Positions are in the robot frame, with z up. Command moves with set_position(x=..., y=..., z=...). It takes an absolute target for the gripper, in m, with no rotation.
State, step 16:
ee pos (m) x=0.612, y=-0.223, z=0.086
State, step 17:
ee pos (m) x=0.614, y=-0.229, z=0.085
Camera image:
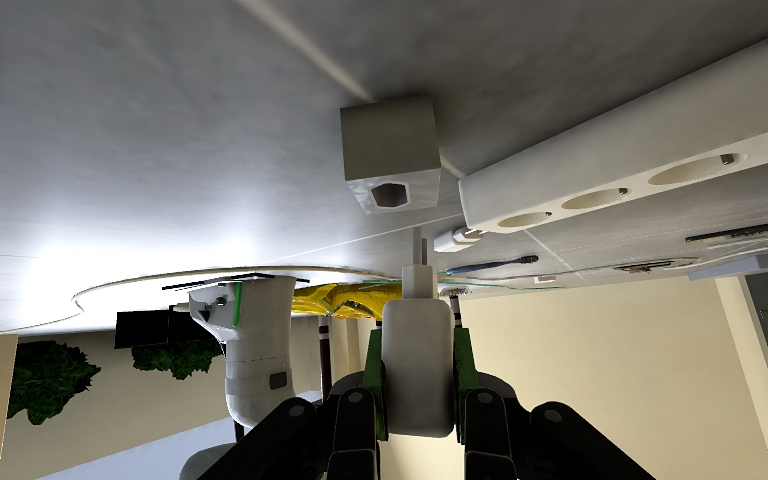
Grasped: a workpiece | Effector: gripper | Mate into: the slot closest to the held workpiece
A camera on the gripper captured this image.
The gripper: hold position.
set_position(x=0.614, y=-0.229, z=0.085)
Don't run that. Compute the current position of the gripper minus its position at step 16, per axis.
x=0.002, y=-0.006, z=-0.001
